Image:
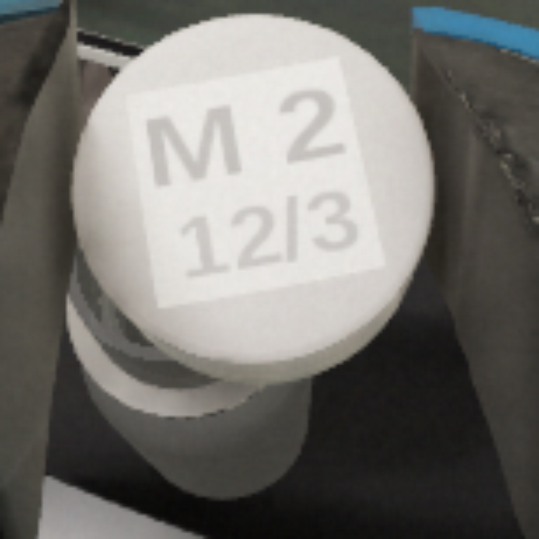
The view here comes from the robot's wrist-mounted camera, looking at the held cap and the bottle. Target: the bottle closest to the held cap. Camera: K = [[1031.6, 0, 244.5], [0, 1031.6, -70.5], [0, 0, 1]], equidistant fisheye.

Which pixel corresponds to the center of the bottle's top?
(166, 260)
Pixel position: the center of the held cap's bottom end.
(260, 228)
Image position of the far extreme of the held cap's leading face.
(225, 85)
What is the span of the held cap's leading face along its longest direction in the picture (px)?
312 px
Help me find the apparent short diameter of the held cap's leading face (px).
301 px
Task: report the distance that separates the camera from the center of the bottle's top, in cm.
17.5 cm
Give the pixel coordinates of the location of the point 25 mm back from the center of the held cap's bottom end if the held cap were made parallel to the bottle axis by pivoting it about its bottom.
(254, 150)
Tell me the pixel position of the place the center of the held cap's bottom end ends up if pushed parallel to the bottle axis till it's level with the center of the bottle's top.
(266, 303)
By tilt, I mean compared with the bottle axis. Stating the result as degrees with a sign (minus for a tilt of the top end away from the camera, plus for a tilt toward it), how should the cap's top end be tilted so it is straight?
-8.8°
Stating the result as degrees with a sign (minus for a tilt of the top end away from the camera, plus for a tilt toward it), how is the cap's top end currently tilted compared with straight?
+8.8°
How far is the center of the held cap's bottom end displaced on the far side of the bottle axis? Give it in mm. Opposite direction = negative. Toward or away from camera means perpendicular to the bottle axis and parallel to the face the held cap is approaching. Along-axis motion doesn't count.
-11
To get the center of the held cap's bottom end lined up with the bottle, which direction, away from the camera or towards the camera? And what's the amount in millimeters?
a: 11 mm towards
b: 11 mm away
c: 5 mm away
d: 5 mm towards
b
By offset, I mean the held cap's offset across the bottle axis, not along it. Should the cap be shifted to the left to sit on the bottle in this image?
Yes
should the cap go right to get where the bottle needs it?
no
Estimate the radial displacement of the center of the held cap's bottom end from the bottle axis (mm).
18 mm
